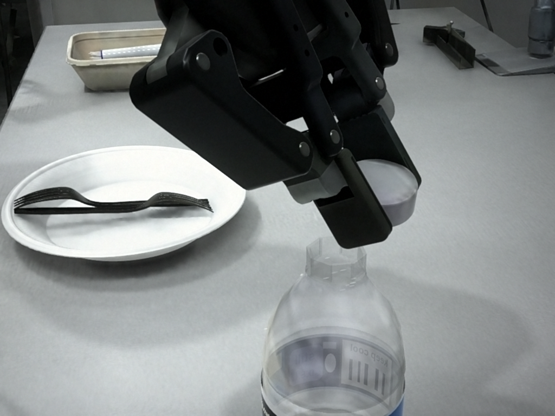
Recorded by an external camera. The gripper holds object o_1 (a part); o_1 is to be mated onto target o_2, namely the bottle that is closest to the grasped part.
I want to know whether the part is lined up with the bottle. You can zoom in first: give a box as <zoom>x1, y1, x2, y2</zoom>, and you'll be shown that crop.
<zoom>270, 60, 510, 300</zoom>
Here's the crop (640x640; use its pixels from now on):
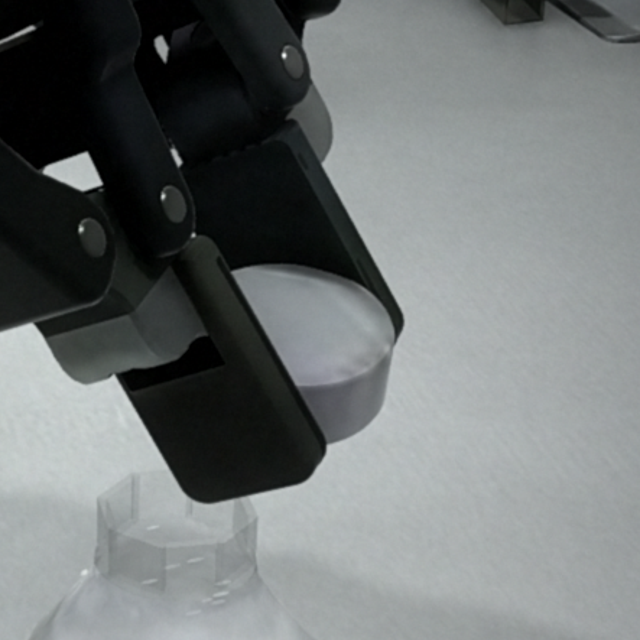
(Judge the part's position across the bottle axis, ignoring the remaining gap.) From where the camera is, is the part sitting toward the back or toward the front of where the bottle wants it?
back
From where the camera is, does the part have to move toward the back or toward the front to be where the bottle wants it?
front
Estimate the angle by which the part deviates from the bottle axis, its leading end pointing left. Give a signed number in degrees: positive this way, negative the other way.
+3
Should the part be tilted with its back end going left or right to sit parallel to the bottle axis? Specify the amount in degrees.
Left, 3°
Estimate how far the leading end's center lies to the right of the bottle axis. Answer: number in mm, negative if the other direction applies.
+15.0
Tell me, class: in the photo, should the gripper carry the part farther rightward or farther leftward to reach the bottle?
It should carry it farther leftward.
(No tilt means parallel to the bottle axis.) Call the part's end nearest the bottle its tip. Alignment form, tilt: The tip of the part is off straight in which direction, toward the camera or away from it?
The tip is off straight by 11° away from the camera.
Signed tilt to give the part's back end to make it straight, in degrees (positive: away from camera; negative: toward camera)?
+11°
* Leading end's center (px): (283, 386)
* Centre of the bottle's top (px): (176, 506)
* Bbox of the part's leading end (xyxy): [182, 325, 384, 452]
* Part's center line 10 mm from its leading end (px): (290, 331)
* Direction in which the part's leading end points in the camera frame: [-0.02, 0.78, 0.63]
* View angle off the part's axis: 52°
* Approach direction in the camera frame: [0.01, 0.89, 0.46]
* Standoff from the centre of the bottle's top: 19.3 mm
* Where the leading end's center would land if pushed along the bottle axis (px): (277, 500)
